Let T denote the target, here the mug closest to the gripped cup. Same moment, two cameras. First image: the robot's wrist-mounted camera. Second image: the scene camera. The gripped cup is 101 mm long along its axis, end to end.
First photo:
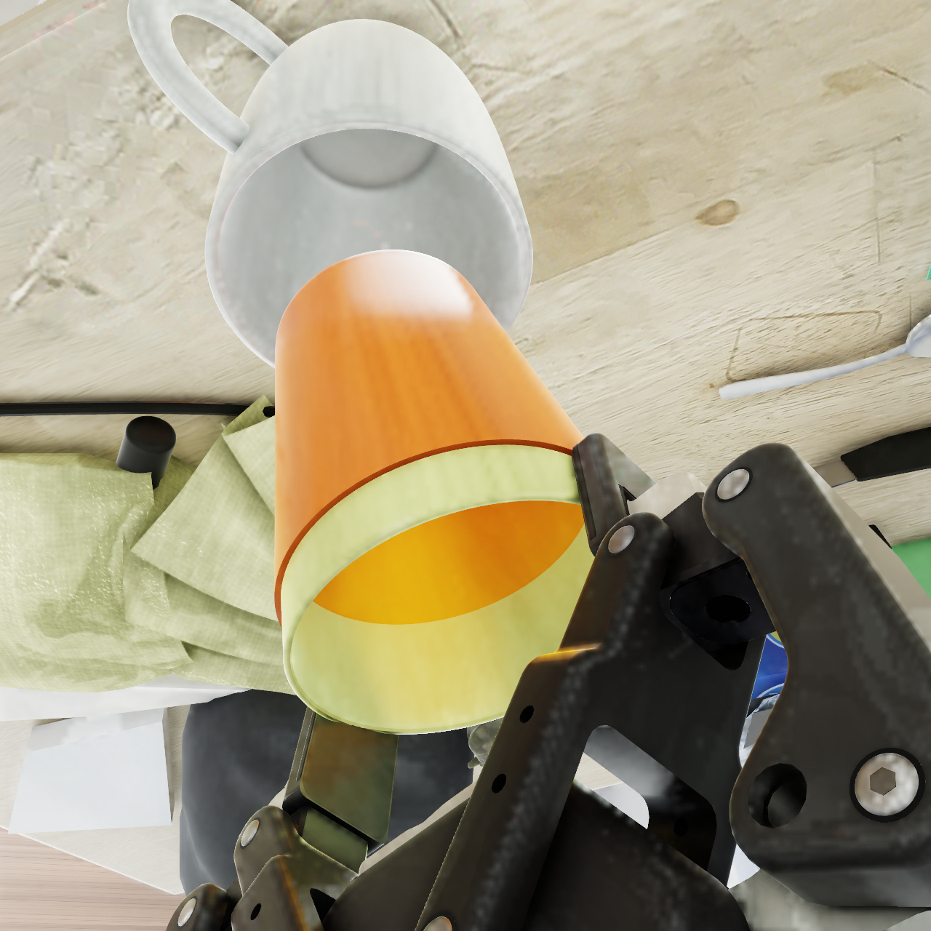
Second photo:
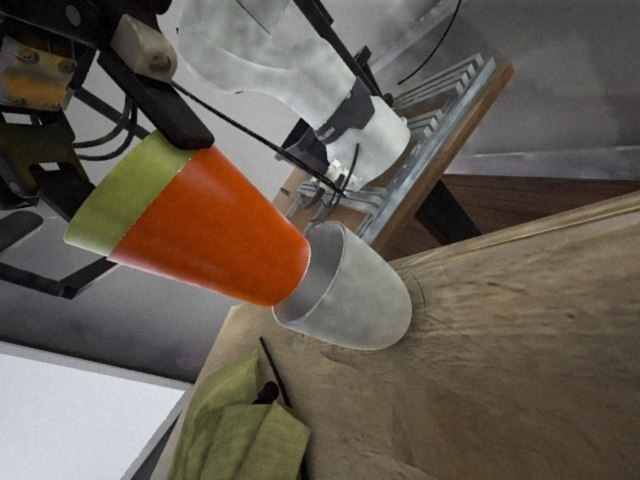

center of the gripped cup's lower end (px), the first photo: [381, 340]
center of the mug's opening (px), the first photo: [372, 276]
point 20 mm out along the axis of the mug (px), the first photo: [374, 319]
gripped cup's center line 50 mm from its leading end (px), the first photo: [421, 459]
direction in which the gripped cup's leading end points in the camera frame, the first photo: [-0.26, -0.68, 0.69]
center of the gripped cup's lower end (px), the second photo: [282, 269]
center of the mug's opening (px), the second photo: [304, 267]
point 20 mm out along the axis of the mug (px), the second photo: [284, 256]
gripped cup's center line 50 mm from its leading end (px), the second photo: [224, 233]
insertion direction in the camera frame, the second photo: [0.75, 0.51, 0.43]
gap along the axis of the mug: 16.6 mm
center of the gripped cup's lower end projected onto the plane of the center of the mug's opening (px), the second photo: [299, 279]
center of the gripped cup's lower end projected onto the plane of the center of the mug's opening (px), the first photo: [380, 305]
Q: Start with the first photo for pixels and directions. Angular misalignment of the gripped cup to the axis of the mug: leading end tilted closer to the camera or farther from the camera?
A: farther
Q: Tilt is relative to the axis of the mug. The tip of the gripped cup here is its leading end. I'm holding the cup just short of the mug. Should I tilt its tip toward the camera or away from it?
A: Toward the camera.
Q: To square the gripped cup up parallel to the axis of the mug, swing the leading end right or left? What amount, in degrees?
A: right, 10 degrees
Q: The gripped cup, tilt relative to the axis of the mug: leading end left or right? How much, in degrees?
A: left, 10 degrees
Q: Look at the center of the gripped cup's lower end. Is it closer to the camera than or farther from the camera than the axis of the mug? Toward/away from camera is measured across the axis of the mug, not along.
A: farther
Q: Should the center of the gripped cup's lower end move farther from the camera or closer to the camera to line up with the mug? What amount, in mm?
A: closer, 10.0 mm
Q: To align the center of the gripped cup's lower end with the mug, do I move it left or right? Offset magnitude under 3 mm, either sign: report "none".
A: none
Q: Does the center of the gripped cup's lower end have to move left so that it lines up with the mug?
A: yes
